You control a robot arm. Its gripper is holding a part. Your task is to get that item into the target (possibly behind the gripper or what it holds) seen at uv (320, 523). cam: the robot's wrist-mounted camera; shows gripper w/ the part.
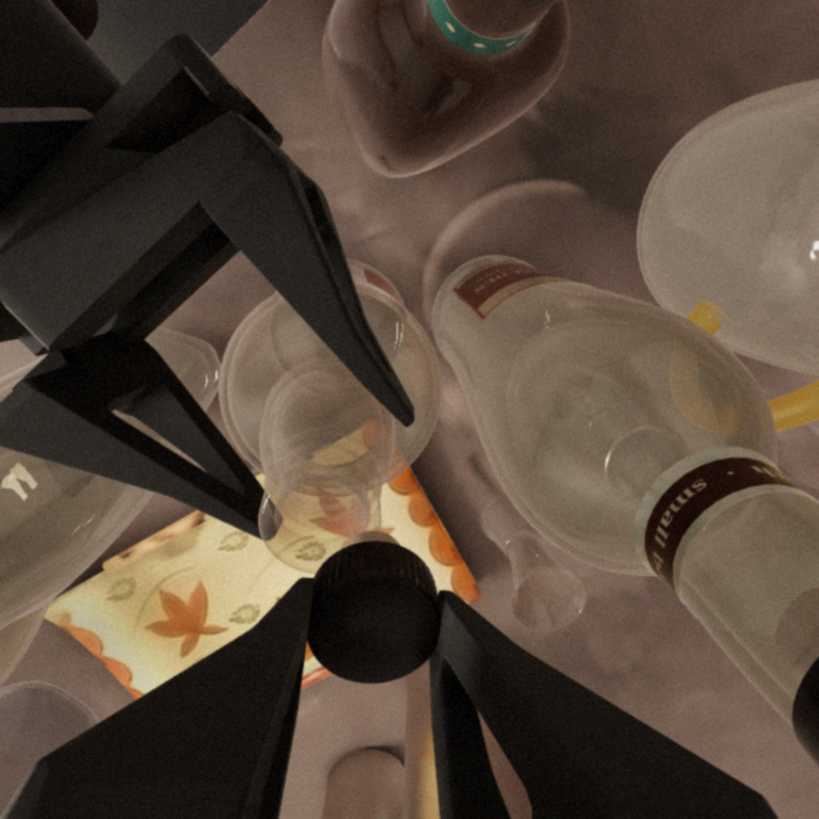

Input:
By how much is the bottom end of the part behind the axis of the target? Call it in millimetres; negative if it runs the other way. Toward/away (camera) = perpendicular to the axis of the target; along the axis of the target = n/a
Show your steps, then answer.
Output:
Leading end at (372, 555), target at (320, 523)
Gap along the axis ≈ 3.2 mm
Pushed straight in, it lands at (371, 548)
Its miss has a component of 25.0 px away from the viewer
Scale that way ≈ 3.49 px/mm
Offset = 25.0 / 3.49 = 7.2 mm
Answer: 7.2
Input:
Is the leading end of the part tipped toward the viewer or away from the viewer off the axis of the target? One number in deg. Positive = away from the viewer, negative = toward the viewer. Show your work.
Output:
If it were straight, the part would be seen about 34° from end-on
It's seen about 34° from end-on
Its back end leans 34 - 34 = 0°
Answer: 0
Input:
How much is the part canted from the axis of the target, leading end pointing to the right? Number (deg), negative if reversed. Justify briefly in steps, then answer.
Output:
Leading end at (372, 555)
20 mm back along its center line: (373, 608)
If it were straight, that would be at (375, 609)
The difference has a component of 1.3 px to the left
At about 4.66 px/mm, that's 1.3 / 4.66 = 0.3 mm
Its back end leans asin(0.3 / 20) = 1° that way, so its leading end points to the right
Answer: 1
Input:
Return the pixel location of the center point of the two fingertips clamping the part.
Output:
(373, 609)
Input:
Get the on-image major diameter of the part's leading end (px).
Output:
62 px
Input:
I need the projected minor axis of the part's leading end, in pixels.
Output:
53 px
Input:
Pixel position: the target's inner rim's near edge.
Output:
(320, 481)
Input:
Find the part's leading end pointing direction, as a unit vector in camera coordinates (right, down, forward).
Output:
[-0.08, -0.34, 0.94]
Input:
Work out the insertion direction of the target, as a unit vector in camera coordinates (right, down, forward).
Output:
[-0.09, -0.35, 0.93]
